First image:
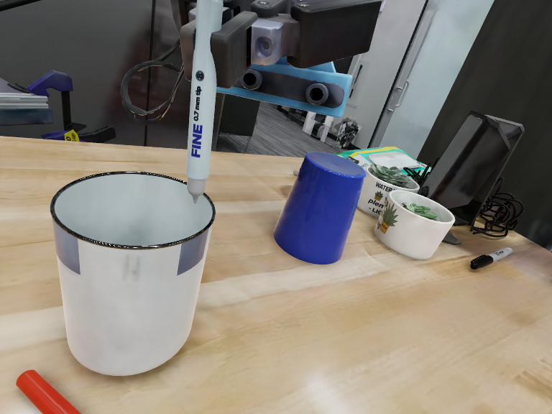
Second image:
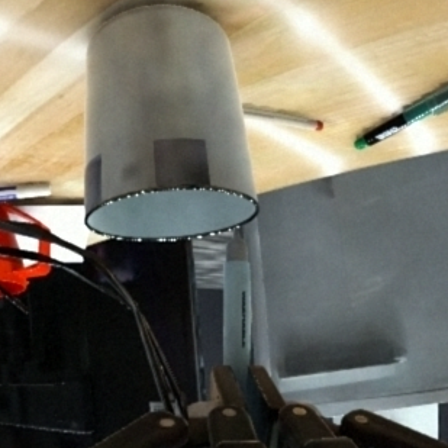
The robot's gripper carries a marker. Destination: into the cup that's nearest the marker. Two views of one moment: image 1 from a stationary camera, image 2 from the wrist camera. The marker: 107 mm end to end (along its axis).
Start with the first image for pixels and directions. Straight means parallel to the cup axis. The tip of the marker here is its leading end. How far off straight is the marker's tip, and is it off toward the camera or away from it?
4°, toward the camera
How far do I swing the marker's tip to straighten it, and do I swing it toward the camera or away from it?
4°, away from the camera
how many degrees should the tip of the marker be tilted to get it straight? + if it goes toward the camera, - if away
-4°
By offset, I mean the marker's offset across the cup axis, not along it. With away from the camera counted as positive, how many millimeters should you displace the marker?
7.4 mm
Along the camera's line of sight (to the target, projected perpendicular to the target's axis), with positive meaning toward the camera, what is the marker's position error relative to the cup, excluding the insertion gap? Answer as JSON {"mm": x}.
{"mm": 7.4}
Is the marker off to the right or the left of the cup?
It's off to the right.
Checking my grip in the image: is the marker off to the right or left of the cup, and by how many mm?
Right, 25.1 mm
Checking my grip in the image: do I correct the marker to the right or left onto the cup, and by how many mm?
Left, 25.1 mm
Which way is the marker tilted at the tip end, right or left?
Right
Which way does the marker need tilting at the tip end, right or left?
Left
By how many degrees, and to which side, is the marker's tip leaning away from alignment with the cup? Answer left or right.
3 degrees, right
